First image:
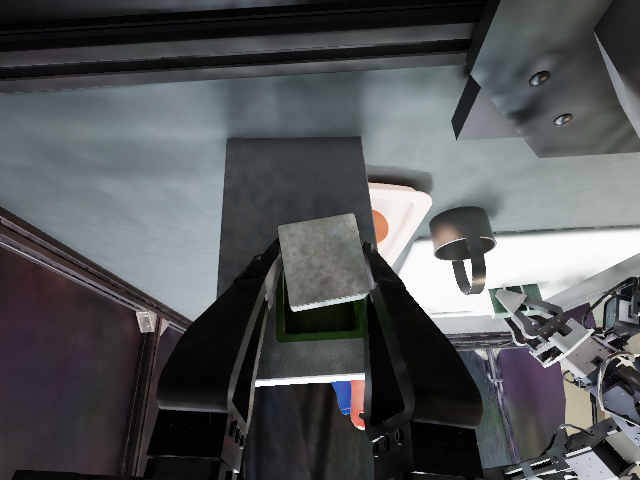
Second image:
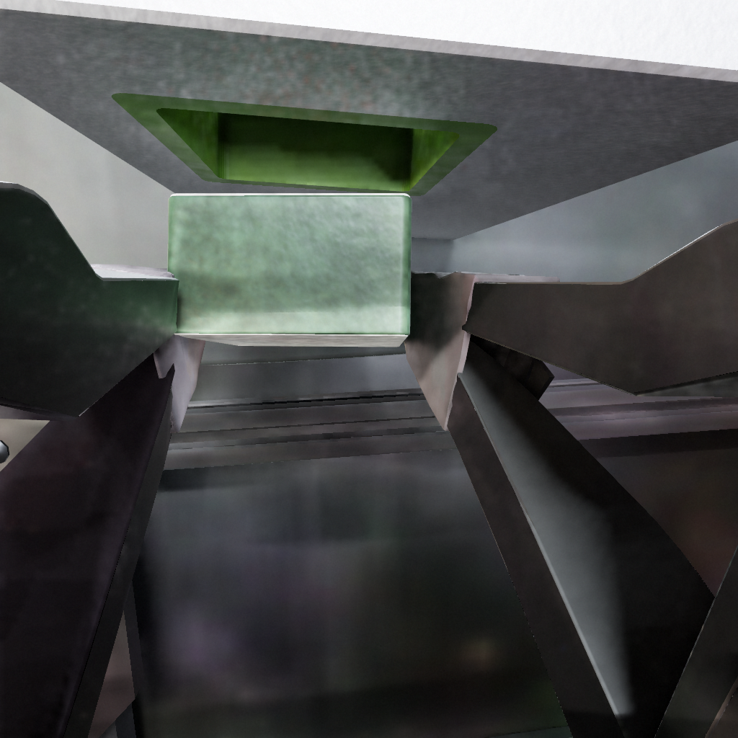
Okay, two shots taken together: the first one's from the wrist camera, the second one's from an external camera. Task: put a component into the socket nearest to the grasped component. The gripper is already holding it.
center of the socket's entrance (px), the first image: (319, 293)
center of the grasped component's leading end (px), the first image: (321, 267)
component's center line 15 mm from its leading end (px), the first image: (322, 261)
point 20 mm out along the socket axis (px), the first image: (321, 281)
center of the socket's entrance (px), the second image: (314, 160)
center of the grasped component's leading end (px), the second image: (307, 227)
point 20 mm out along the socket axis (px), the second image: (311, 287)
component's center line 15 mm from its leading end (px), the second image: (306, 308)
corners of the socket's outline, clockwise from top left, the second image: (151, 106), (463, 132), (408, 191), (219, 178)
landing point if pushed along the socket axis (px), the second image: (308, 175)
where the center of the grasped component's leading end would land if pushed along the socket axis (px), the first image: (320, 274)

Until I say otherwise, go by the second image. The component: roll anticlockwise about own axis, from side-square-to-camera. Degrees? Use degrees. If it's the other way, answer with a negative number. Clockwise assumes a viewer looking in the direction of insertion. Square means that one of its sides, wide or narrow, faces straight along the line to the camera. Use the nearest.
9

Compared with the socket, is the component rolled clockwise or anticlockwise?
anticlockwise

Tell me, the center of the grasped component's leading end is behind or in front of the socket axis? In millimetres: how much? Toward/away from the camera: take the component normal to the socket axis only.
10.6 mm behind

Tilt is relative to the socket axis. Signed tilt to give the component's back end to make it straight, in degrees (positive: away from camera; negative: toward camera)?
+9°

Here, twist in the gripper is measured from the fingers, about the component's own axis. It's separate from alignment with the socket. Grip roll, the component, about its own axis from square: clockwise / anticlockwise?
anticlockwise
